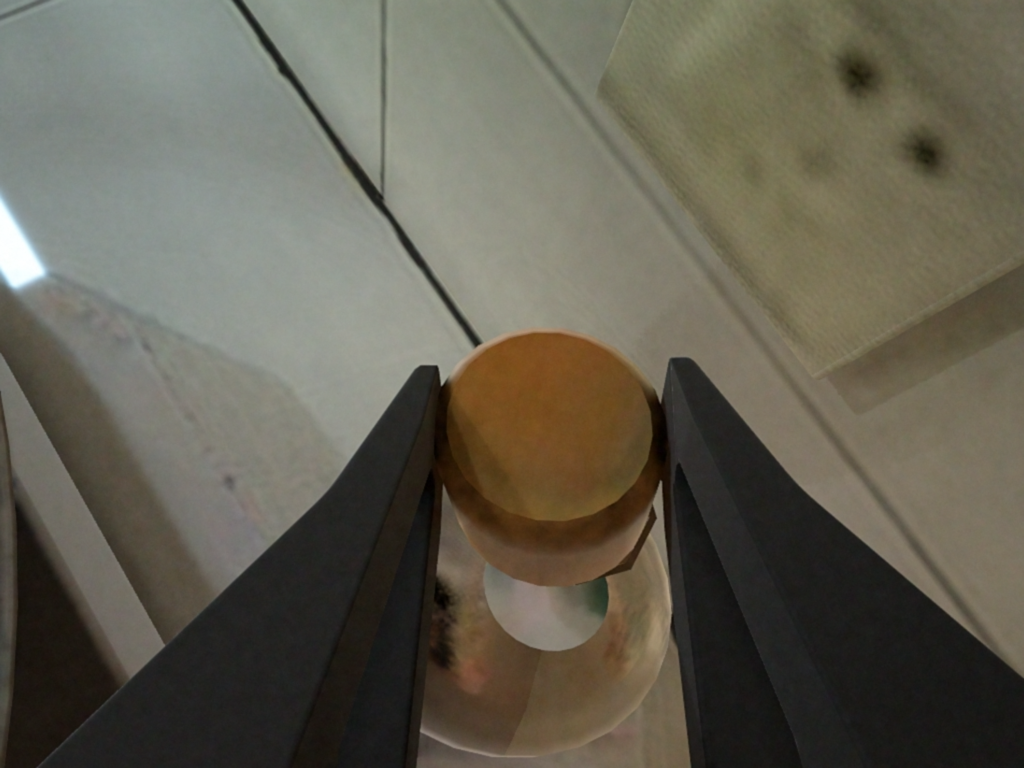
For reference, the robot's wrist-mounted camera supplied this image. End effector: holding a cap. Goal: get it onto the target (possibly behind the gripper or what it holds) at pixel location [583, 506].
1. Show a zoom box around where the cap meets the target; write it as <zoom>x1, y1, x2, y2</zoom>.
<zoom>390, 230, 830, 670</zoom>
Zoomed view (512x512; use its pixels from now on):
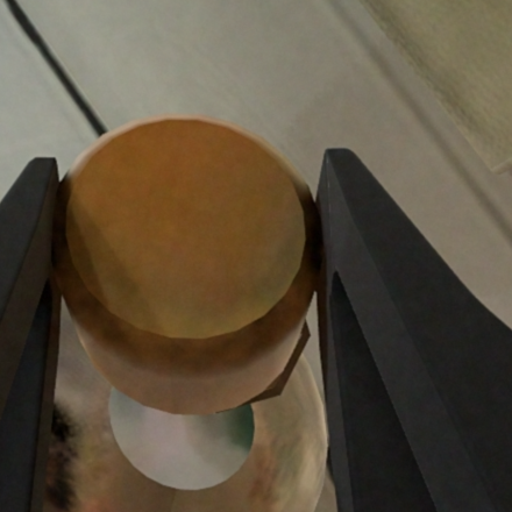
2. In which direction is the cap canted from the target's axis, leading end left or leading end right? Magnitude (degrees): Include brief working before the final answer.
Leading end at (186, 300)
20 mm back along its center line: (194, 250)
If it were straight, that would be at (220, 279)
The difference has a component of 24.1 px left
At about 7.67 px/mm, that's 24.1 / 7.67 = 3.1 mm
Its back end leans asin(3.1 / 20) = 9° that way, so its leading end points right
Answer: 9° right
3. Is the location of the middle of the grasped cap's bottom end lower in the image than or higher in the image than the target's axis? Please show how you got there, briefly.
Leading end at (186, 300), target at (224, 321)
Gap along the axis ≈ 11.4 mm
Pushed straight on, it lands at (171, 310)
Its miss has a component of 10.6 px up in the image
Scale that way ≈ 6.28 px/mm
Offset = 10.6 / 6.28 = 1.7 mm
Answer: higher
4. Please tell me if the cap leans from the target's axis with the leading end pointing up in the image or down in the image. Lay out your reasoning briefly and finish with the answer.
Leading end at (186, 300)
20 mm back along its center line: (194, 250)
If it were straight, that would be at (220, 279)
The difference has a component of 29.8 px up in the image
At about 7.79 px/mm, that's 29.8 / 7.79 = 3.8 mm
Its back end leans asin(3.8 / 20) = 11° that way, so its leading end points down in the image
Answer: down
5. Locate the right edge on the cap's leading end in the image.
(301, 297)
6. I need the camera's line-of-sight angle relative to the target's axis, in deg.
16
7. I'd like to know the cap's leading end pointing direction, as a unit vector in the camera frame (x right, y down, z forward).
[0.00, 0.44, 0.90]
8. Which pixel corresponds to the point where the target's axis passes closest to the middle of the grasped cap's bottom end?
(244, 313)
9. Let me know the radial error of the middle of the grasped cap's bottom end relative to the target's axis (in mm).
8.9
